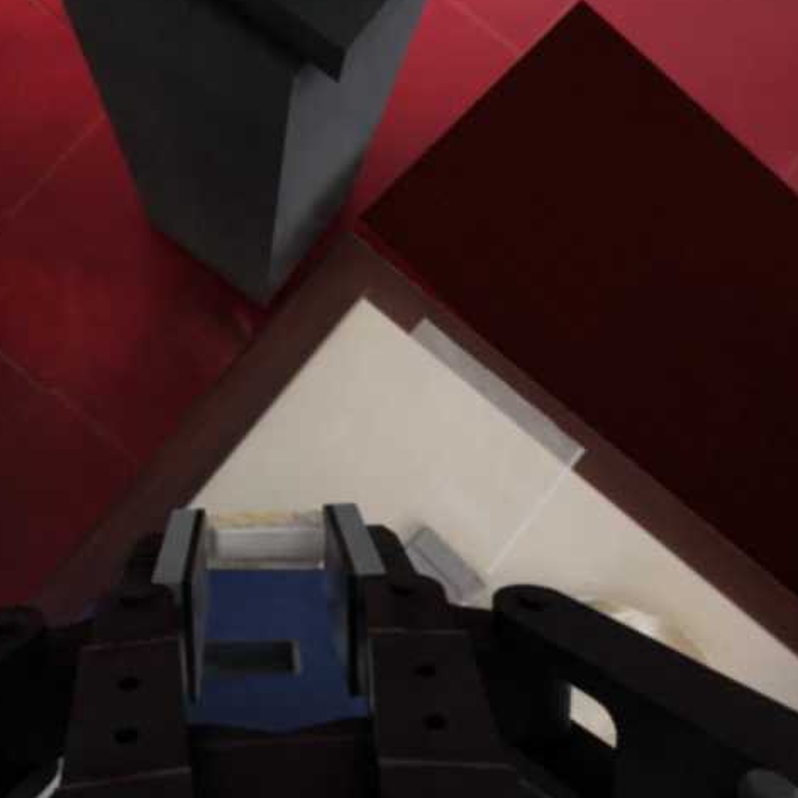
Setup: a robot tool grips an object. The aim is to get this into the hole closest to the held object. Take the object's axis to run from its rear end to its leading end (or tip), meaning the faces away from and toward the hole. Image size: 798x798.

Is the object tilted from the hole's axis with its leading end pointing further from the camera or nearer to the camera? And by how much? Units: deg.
further, 2 degrees
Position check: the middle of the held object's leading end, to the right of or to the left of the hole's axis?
right
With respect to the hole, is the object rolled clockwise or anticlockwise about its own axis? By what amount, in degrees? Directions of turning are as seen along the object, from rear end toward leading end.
anticlockwise, 2 degrees
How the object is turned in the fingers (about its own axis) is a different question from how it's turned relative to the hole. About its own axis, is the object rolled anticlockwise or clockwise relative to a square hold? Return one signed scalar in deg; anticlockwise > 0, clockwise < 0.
2
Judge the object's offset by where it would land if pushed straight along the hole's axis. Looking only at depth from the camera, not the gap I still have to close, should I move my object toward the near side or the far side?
Toward the far side.
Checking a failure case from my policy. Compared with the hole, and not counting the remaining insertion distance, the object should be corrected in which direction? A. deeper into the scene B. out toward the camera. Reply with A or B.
A
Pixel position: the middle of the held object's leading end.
(263, 563)
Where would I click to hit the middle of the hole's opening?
(230, 658)
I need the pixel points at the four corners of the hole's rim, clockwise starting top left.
(169, 643), (292, 640), (295, 672), (165, 676)
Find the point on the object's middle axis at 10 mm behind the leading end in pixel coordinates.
(263, 525)
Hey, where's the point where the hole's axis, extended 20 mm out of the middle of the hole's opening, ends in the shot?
(229, 592)
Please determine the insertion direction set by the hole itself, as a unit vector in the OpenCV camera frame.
[-0.01, 0.93, 0.37]
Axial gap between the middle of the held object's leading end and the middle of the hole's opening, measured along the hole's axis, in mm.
34.4 mm
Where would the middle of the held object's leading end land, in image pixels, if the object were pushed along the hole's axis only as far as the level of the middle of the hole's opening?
(263, 683)
